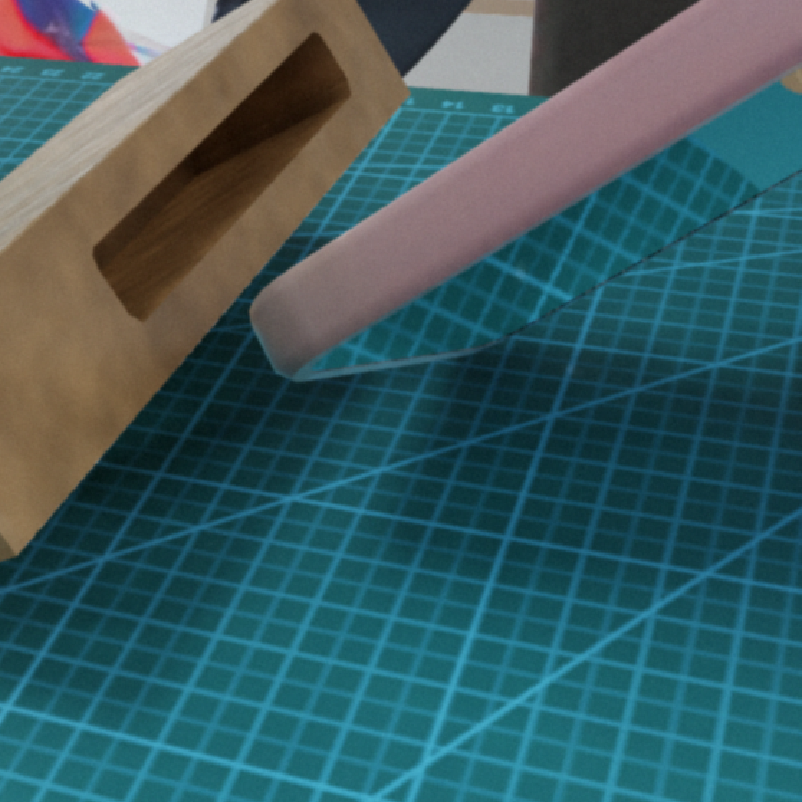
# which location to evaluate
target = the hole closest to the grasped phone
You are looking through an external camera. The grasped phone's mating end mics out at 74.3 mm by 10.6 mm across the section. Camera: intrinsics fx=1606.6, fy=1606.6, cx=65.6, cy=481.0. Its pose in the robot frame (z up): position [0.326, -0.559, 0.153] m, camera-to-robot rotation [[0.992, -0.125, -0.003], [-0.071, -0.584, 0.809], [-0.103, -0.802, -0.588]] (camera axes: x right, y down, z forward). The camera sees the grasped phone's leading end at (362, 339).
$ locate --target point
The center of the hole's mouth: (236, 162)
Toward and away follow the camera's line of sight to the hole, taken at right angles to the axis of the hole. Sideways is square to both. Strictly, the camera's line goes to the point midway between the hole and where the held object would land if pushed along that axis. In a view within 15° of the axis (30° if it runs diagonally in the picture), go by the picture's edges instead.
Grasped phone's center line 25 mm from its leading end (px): (515, 247)
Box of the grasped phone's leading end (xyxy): [235, 299, 465, 390]
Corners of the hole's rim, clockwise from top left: (87, 253), (316, 28), (354, 91), (138, 328)
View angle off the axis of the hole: 56°
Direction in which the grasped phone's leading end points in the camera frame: [-0.70, 0.43, 0.57]
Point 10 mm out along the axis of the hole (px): (291, 134)
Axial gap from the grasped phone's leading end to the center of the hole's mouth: 7.5 mm

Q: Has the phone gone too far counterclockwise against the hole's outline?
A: No

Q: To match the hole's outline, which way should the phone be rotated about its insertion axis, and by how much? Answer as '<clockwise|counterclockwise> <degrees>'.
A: counterclockwise 25

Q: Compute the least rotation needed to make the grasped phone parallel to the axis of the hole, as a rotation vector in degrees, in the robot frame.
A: [8, 2, -10]

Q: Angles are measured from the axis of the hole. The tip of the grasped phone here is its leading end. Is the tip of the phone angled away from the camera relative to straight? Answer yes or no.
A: no

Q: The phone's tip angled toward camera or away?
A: toward

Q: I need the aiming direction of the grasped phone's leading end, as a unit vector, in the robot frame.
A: [-0.75, 0.26, -0.61]

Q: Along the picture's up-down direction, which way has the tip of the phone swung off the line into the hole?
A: Downward
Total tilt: 13°
